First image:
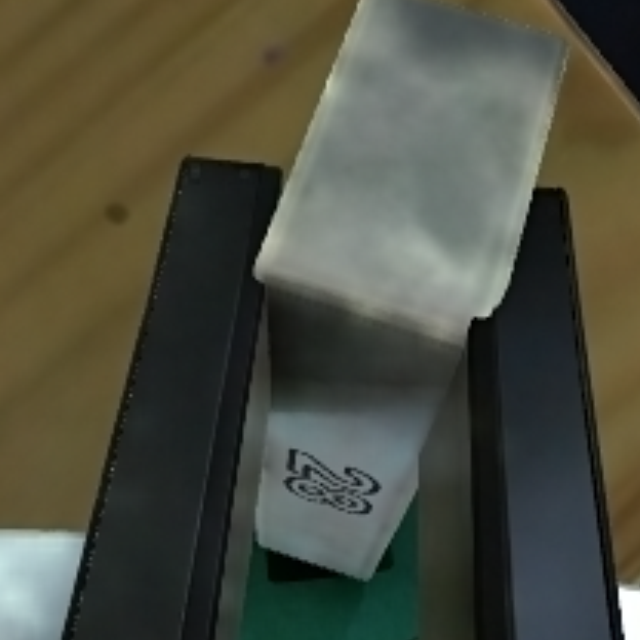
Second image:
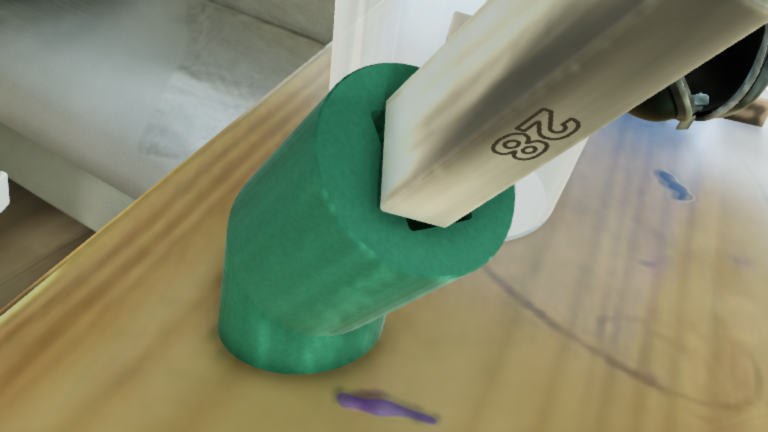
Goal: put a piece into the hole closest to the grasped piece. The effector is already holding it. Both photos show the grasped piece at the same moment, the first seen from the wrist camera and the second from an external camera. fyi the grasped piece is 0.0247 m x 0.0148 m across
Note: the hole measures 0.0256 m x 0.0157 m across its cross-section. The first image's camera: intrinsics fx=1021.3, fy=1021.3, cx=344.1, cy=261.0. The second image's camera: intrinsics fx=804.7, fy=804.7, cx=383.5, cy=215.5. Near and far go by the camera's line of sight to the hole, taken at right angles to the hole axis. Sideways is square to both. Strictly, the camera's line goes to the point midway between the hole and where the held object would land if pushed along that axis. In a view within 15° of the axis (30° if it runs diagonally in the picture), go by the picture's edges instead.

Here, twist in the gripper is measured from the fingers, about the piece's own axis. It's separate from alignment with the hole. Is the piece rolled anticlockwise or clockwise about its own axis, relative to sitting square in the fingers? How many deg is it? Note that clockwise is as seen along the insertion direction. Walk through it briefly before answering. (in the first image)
Across its leading end, its midline runs from [287, 453] to [396, 489]
Square in the fingers, that would run from [284, 465] to [398, 477]
So it's rolled about 12° clockwise
Answer: clockwise, 12°
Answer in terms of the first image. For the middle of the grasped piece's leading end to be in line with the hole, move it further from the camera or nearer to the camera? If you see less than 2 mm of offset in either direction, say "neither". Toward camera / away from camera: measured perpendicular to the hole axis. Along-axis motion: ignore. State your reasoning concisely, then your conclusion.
The first image: leading end at [341, 471], hole at [320, 476]
The second image: leading end at [414, 164], hole at [422, 165]
Let g be the gap along the axis, d the offset away from the first image's camera, and s the offset to the right in the first image
s ≈ 2.6 mm
In the first image it looks 1.0 mm out along the axis: 0.28 g + 0.96 d - 0.03 s = 1.0
In the second image it looks -0.9 mm out along the axis: 0.64 g - 0.48 d - 0.6 s = -0.9
Solving: g = 1.5 mm, d = 0.7 mm
Answer: neither
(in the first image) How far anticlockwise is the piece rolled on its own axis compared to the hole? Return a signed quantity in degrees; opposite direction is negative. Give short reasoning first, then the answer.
Across its leading end, its midline runs from [287, 453] to [396, 489]
Matched to the hole, that would run from [284, 477] to [398, 465]
So it's rolled about 24° clockwise
Answer: -24
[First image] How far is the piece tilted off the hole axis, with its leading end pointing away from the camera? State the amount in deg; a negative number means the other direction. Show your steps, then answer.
Leading end at [341, 471]
50 mm back along its center line: [382, 310]
If it were straight, that would be at [377, 301]
The difference has a component of 7.5 px nearer to the camera
At about 10.55 px/mm, that's 7.5 / 10.55 = 0.7 mm
Its rear end leans asin(0.7 / 50) = 1° that way, so its leading end points further from the camera
Answer: 1
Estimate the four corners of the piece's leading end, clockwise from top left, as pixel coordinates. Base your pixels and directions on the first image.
[316, 369], [421, 402], [369, 583], [255, 545]
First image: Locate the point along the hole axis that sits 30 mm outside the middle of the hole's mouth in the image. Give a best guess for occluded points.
[333, 393]
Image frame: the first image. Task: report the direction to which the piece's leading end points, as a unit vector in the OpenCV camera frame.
[-0.07, 0.46, 0.89]
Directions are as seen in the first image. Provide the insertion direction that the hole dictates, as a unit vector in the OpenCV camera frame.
[-0.06, 0.47, 0.88]
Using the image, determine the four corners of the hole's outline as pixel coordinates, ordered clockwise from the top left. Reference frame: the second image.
[369, 111], [432, 104], [473, 219], [410, 232]
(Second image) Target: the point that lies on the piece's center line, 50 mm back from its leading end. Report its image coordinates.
[585, 26]
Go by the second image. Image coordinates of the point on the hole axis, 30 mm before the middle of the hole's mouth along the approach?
[513, 97]
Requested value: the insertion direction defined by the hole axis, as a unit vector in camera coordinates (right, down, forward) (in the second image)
[-0.48, 0.33, 0.81]
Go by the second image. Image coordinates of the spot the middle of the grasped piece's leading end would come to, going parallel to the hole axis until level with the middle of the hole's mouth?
[411, 166]
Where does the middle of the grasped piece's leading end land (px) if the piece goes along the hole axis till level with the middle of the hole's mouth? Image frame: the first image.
[340, 474]
